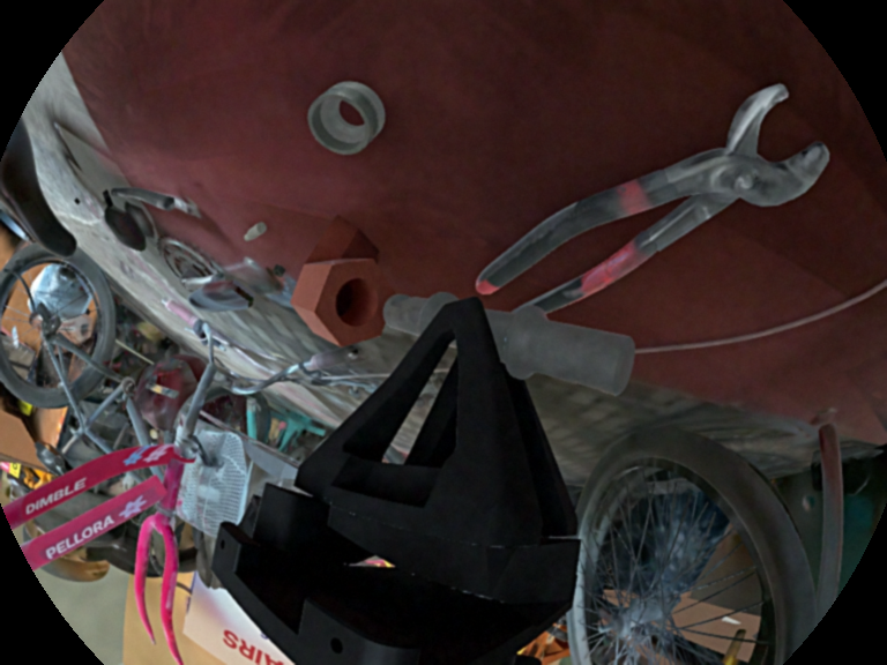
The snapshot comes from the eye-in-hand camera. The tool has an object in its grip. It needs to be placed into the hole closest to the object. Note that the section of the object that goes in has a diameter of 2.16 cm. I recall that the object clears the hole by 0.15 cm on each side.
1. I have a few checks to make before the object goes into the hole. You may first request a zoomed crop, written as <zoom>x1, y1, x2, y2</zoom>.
<zoom>330, 200, 620, 490</zoom>
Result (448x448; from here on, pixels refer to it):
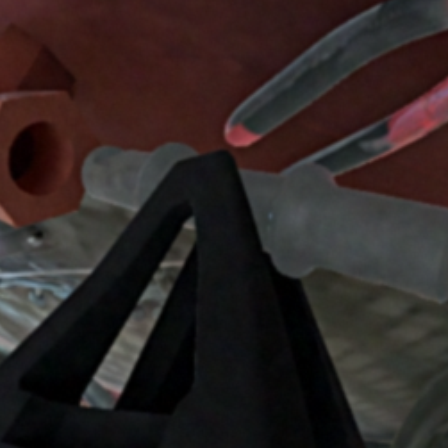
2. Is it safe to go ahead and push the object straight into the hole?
No. Move the object 9.5 mm nearer to the camera. Then slide it straight in.
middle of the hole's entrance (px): [41, 158]
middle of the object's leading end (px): [102, 172]
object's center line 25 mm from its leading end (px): [155, 184]
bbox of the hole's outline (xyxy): [8, 121, 73, 195]
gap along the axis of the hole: 22.2 mm
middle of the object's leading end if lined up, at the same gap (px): [76, 167]
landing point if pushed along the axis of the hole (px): [65, 163]
